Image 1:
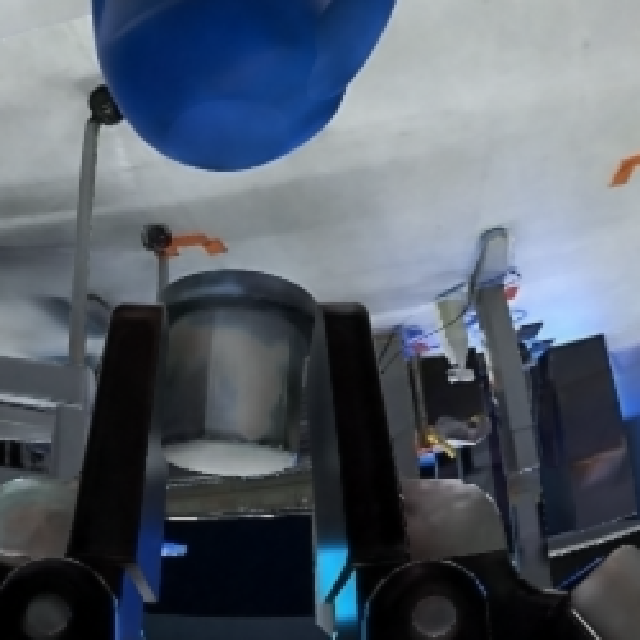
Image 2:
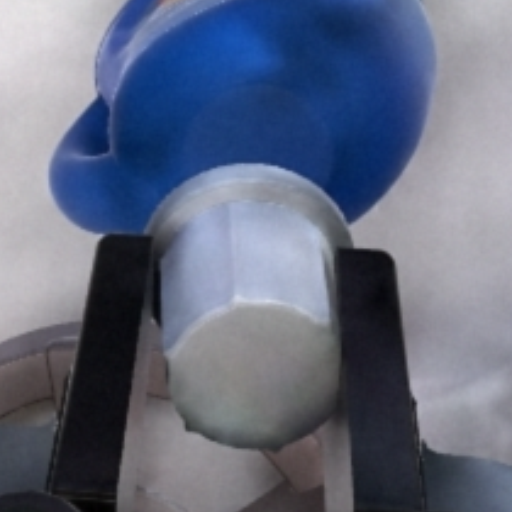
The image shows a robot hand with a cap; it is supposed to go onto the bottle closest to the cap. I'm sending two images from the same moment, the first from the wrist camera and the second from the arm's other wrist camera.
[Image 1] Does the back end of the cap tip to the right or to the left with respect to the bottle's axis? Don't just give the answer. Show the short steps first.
Leading end at (237, 313)
20 mm back along its center line: (228, 434)
If it were straight, that would be at (241, 439)
The difference has a component of 12.6 px to the left
At about 7.09 px/mm, that's 12.6 / 7.09 = 1.8 mm
Its back end leans asin(1.8 / 20) = 5° that way, so its leading end points to the right
So: Left

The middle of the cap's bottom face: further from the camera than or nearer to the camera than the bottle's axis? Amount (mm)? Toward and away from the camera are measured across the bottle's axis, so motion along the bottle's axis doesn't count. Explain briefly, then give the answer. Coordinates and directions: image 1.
Image 1: leading end at (237, 313), bottle at (229, 137)
Image 2: leading end at (246, 255), bottle at (255, 156)
Let g be the gap along the axis, d the offset away from image 1's camera, and s the offset to the right in image 1
s ≈ 0.1 mm
In image 1 it looks 27.5 mm out along the axis: 0.8 g + 0.6 d = 27.5
In image 2 it looks 12.2 mm out along the axis: 0.3 g - 0.95 d + 0.04 s = 12.2
Solving: g = 35.6 mm, d = -1.6 mm
So: Nearer, 1.6 mm

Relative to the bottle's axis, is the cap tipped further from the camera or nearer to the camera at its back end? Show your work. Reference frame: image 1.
If it were straight, the cap would be seen about 70° from end-on
It's seen about 60° from end-on
Its back end leans 70 - 60 = 10° nearer to the camera, so its leading end points further from the camera
So: Nearer

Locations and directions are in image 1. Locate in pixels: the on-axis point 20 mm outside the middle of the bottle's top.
(233, 231)

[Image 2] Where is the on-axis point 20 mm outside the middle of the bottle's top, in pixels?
(251, 201)

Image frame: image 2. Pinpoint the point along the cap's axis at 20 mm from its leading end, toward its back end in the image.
(255, 356)

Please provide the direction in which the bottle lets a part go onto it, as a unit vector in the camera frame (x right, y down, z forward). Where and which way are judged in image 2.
[0.07, -0.19, 0.98]

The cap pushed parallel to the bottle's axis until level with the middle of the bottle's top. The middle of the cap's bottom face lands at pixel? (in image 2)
(254, 166)

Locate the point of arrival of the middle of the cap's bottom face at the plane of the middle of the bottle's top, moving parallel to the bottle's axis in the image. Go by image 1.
(230, 132)

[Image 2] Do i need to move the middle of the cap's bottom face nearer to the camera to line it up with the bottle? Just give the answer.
Yes

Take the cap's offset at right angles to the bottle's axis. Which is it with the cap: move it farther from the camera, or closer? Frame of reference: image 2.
Move it closer to the camera, 1.6 mm.
